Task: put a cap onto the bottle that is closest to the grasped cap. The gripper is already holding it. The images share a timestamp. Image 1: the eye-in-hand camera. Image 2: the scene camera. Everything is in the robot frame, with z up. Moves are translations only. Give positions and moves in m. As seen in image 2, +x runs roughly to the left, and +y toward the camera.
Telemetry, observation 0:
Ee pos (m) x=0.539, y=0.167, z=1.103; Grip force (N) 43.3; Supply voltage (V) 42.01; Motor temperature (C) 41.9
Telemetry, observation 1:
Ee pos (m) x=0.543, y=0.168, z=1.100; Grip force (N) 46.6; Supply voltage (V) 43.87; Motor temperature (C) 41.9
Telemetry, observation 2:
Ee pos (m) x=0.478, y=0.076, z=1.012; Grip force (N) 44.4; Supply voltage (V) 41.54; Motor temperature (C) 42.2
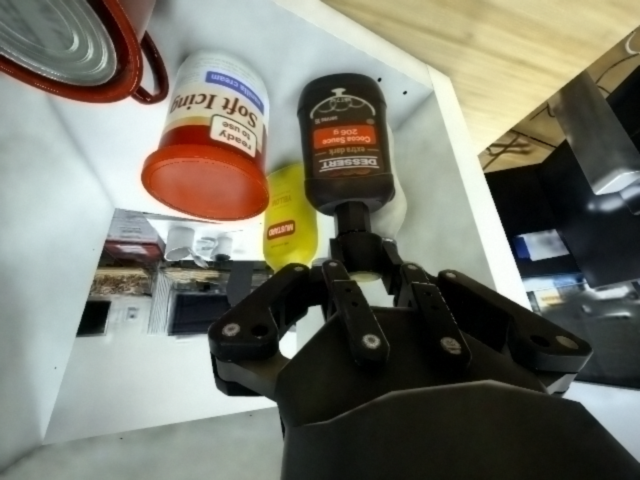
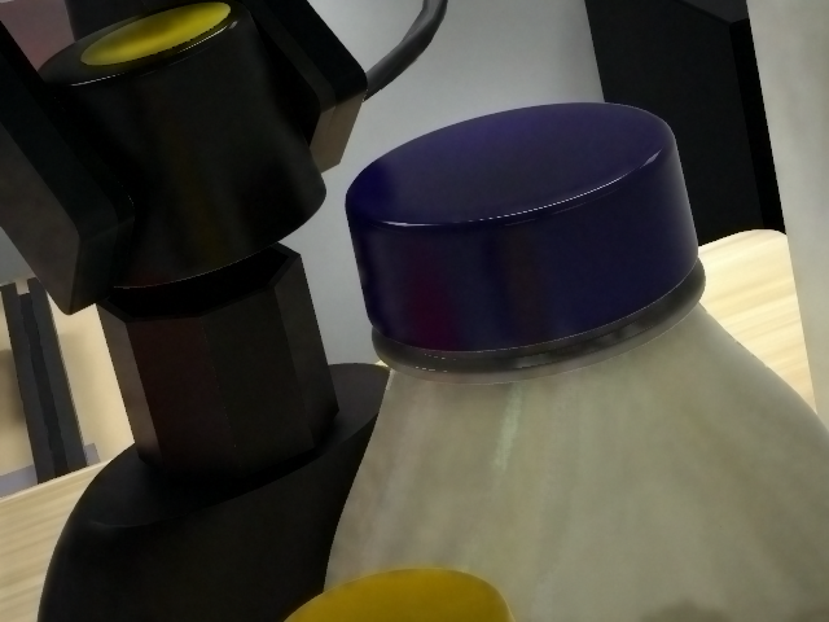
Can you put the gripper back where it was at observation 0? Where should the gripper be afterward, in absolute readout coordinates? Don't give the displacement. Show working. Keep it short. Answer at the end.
Now at x=0.478, y=0.076, z=1.012
Move by x=0.061, y=0.091, z=0.091
x: 0.478 + 0.061 = 0.539
y: 0.076 + 0.091 = 0.167
z: 1.012 + 0.091 = 1.103
Final answer: x=0.539, y=0.167, z=1.103
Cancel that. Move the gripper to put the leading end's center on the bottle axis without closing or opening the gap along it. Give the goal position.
x=0.481, y=0.079, z=1.012
